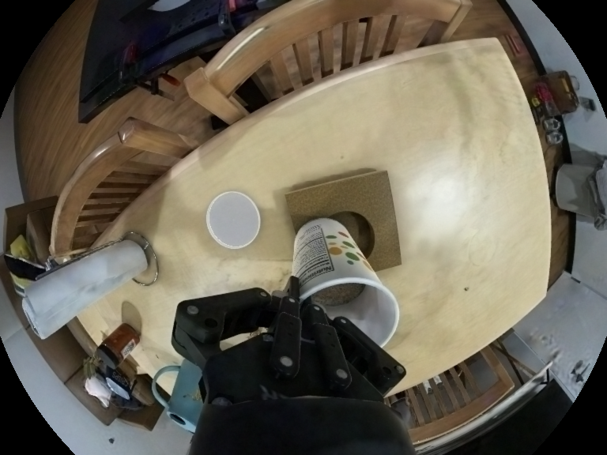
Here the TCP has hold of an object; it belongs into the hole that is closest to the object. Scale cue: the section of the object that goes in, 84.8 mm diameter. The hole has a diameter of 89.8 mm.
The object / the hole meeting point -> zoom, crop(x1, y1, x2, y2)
crop(220, 200, 390, 370)
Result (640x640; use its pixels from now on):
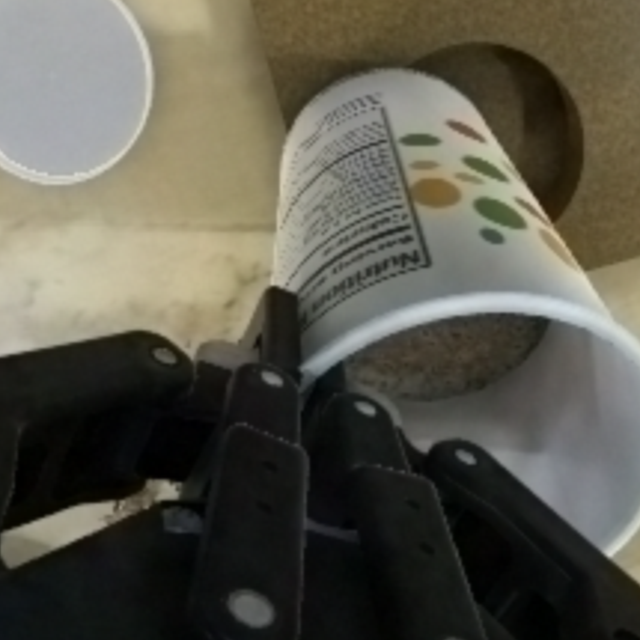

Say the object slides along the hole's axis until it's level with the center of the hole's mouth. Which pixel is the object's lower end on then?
[388, 169]

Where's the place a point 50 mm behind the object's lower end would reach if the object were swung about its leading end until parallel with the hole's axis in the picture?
[395, 226]

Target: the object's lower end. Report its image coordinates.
[389, 175]

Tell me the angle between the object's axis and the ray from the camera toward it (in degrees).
22.0 degrees

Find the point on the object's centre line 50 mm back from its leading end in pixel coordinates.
[403, 231]

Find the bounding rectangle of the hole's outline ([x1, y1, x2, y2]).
[363, 42, 583, 260]

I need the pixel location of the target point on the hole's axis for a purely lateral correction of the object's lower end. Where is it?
[478, 161]

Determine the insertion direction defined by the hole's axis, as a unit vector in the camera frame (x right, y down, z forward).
[0.05, -0.25, 0.97]

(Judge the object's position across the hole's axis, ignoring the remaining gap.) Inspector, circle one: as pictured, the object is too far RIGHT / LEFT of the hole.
Left

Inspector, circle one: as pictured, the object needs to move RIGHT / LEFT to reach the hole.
Right

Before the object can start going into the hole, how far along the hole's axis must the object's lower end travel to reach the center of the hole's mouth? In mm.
Hard to tell from this far: roughly 0 to 28 mm. A closer look would settle it.

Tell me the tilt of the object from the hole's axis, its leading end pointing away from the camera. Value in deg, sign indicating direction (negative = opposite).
-2.8

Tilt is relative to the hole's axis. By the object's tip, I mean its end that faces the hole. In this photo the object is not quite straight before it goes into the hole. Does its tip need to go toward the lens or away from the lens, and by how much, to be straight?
Away from the lens, 2.8°

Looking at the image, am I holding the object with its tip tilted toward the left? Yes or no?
Yes

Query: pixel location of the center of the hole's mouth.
[475, 156]
